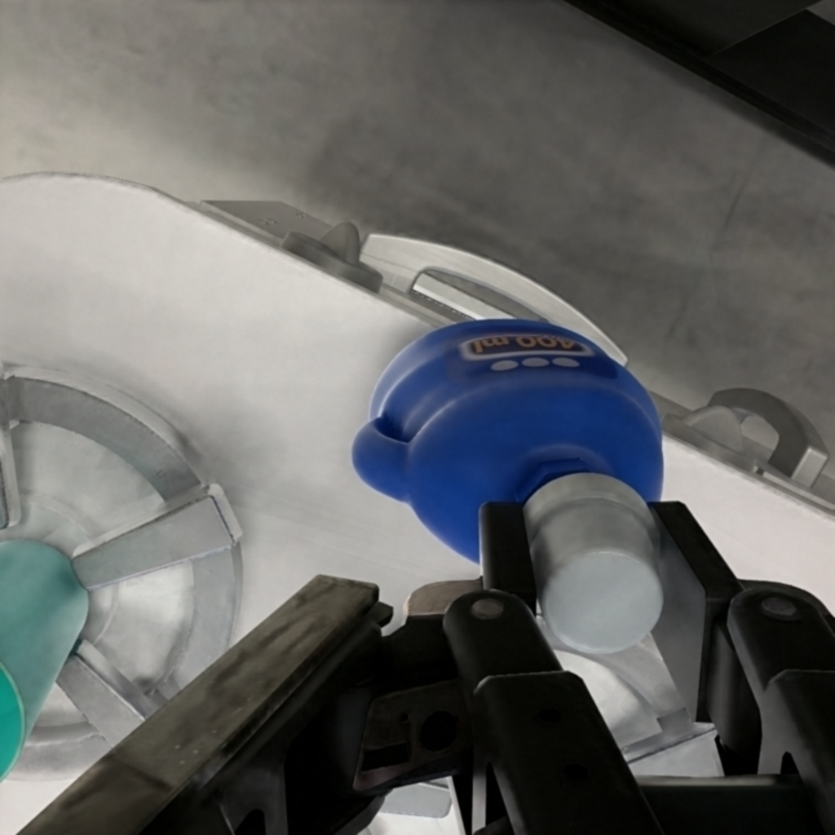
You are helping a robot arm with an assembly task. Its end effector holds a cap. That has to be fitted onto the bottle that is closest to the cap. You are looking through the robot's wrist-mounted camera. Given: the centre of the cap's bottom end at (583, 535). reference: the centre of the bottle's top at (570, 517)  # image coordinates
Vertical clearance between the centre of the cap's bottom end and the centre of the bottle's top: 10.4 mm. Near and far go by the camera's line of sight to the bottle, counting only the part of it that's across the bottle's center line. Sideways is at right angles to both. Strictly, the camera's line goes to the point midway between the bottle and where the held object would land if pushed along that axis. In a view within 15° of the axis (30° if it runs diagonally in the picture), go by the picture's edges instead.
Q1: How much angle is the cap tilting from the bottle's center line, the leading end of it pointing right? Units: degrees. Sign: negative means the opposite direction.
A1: 7

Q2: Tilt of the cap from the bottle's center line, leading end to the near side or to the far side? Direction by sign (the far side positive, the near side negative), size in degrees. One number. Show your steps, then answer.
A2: If it were straight, the cap would be seen about 23° from end-on
It's seen about 27° from end-on
Its tail end leans 27 - 23 = 4° to the far side, so its leading end points to the near side
Final answer: -4
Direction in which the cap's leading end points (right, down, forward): [0.05, -0.33, 0.94]
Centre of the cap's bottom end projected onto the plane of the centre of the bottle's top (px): (572, 517)
